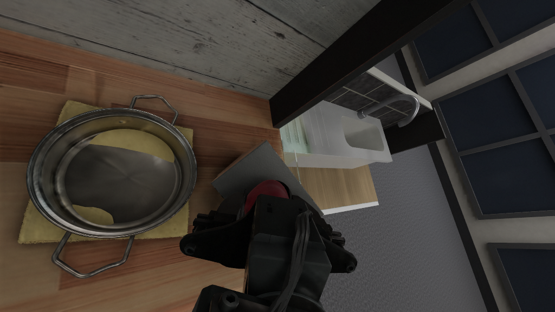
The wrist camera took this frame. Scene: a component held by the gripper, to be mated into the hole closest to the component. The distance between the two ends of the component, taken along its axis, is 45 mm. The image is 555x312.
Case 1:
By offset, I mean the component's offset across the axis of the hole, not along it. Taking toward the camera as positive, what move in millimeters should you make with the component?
-2.9 mm
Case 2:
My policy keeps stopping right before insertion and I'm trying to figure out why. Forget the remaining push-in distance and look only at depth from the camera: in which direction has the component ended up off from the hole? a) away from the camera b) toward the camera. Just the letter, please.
b
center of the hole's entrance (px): [272, 203]
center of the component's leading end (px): [268, 202]
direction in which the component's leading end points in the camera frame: [-0.08, -0.09, 0.99]
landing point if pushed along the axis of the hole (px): [268, 201]
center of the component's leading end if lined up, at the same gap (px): [272, 204]
